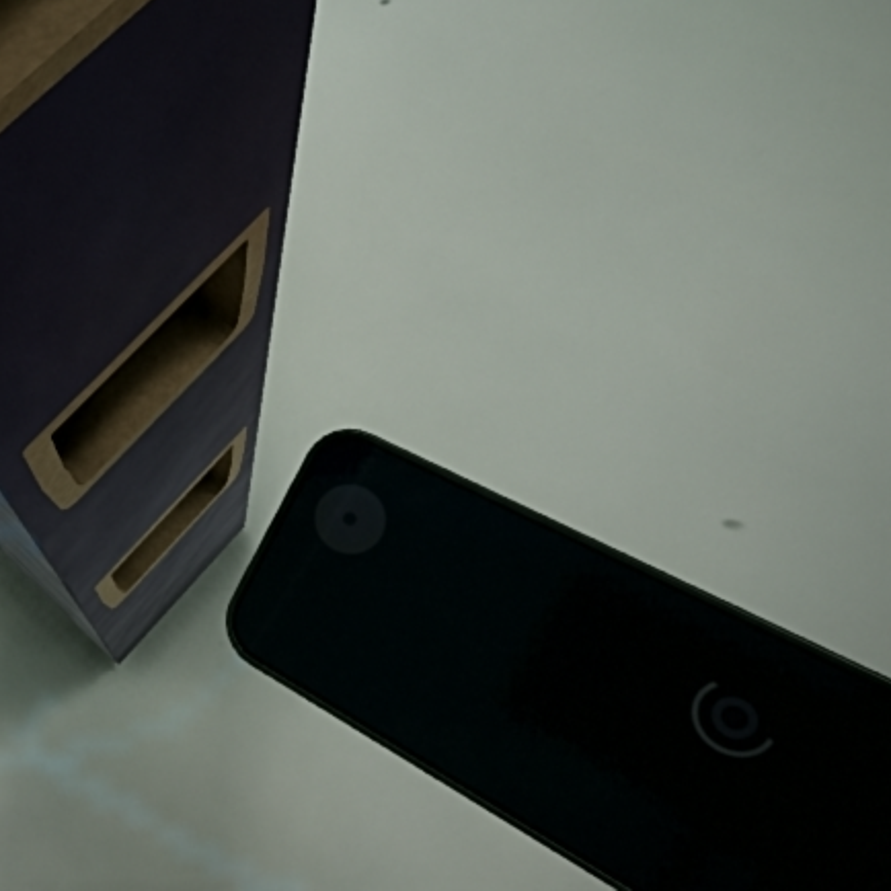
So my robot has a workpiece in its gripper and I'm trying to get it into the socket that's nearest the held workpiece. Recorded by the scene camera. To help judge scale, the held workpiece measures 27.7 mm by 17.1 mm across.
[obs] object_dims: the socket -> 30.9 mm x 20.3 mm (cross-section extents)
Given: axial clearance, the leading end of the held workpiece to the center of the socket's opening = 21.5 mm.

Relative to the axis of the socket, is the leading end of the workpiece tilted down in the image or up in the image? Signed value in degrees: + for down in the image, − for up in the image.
+11.7

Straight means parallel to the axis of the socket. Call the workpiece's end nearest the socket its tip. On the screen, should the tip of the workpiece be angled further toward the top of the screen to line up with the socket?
Yes

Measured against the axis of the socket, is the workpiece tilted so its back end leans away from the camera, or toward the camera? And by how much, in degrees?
Toward, 4.2 deg

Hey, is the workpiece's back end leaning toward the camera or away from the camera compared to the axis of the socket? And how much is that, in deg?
Toward, 4.2 deg

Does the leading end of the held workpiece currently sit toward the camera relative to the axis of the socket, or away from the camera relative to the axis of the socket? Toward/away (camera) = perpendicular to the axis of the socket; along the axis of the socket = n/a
Away

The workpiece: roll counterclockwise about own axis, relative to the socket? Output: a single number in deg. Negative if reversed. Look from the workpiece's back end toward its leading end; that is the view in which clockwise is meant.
+17.1
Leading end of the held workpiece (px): (281, 531)
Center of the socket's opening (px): (157, 373)
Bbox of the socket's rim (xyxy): [50, 237, 248, 494]
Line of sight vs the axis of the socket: 71.7 deg
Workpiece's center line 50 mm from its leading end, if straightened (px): (682, 867)
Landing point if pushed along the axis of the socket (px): (145, 417)
